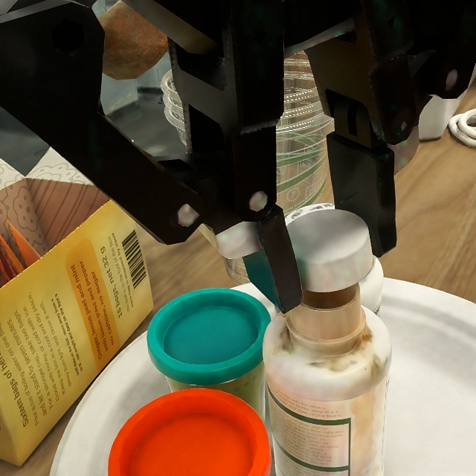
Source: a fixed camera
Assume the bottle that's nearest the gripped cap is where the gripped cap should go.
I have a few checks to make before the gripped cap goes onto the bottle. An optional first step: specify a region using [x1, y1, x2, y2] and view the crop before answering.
[260, 220, 400, 360]
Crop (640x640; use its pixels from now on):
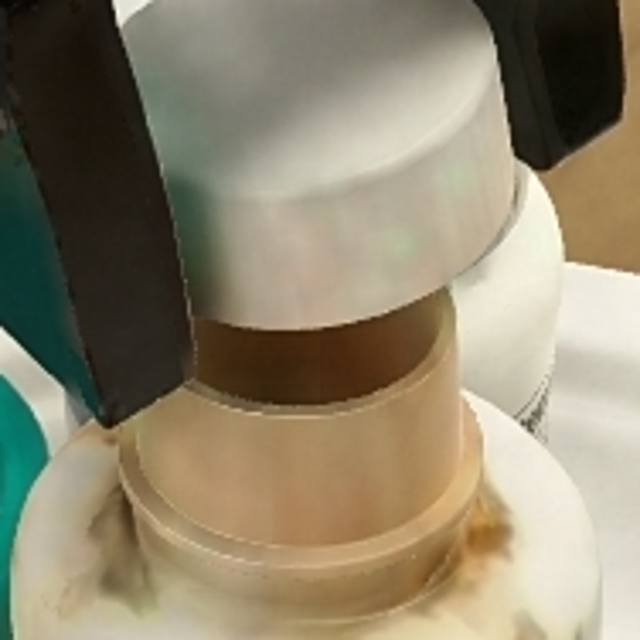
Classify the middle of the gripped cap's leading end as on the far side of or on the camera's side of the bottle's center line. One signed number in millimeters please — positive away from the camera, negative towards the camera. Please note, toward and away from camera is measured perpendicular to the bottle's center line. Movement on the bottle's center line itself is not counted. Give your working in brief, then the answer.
Leading end at (308, 195), bottle at (296, 313)
Gap along the axis ≈ 7.8 mm
Pushed straight on, it lands at (308, 289)
Its miss has a component of 24.5 px away from the camera
Scale that way ≈ 8.86 px/mm
Offset = 24.5 / 8.86 = 2.8 mm
Answer: 2.8
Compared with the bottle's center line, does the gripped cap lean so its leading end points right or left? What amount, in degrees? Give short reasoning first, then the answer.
Leading end at (308, 195)
10 mm back along its center line: (288, 77)
If it were straight, that would be at (307, 69)
The difference has a component of 18.9 px left
At about 15.57 px/mm, that's 18.9 / 15.57 = 1.2 mm
Its upper end leans asin(1.2 / 10) = 7° that way, so its leading end points right
Answer: 7 deg right
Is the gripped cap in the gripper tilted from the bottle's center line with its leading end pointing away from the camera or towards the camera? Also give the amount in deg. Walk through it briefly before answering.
Leading end at (308, 195)
10 mm back along its center line: (288, 77)
If it were straight, that would be at (307, 69)
The difference has a component of 6.6 px towards the camera
At about 8.18 px/mm, that's 6.6 / 8.18 = 0.8 mm
Its upper end leans asin(0.8 / 10) = 5° that way, so its leading end points away from the camera
Answer: 5 deg away
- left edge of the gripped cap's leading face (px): (108, 214)
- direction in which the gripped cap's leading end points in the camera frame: [0.22, 0.79, 0.57]
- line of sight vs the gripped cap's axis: 51 deg
